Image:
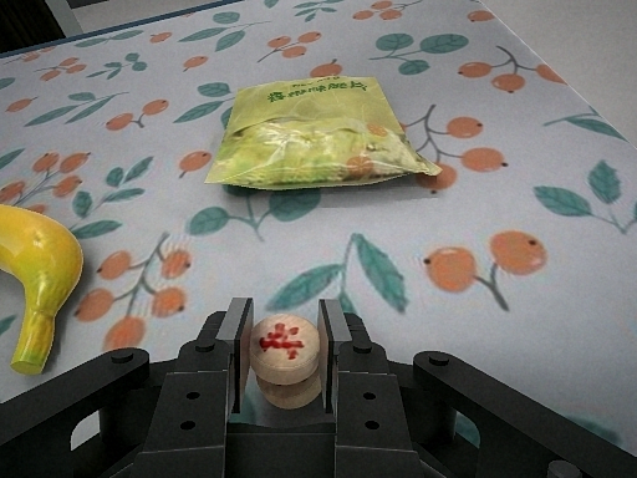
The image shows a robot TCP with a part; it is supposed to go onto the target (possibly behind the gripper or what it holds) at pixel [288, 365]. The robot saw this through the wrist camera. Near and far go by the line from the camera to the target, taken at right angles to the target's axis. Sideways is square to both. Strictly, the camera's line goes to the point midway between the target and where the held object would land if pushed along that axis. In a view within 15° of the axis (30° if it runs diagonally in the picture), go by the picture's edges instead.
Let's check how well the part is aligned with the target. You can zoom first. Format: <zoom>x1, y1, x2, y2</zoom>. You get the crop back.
<zoom>230, 300, 360, 430</zoom>
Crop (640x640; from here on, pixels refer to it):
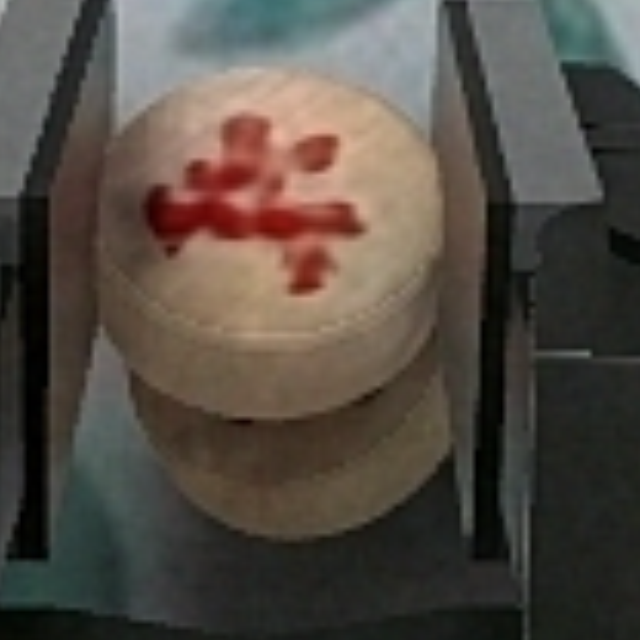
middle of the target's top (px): (286, 323)
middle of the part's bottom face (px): (269, 281)
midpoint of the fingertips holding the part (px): (272, 161)
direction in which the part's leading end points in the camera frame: [-0.06, 0.81, 0.58]
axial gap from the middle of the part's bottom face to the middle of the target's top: 0.62 cm
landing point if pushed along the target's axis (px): (290, 325)
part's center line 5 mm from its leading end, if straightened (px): (252, 244)
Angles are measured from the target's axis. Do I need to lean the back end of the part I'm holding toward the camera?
Yes.
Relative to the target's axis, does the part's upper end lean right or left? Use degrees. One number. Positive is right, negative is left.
17
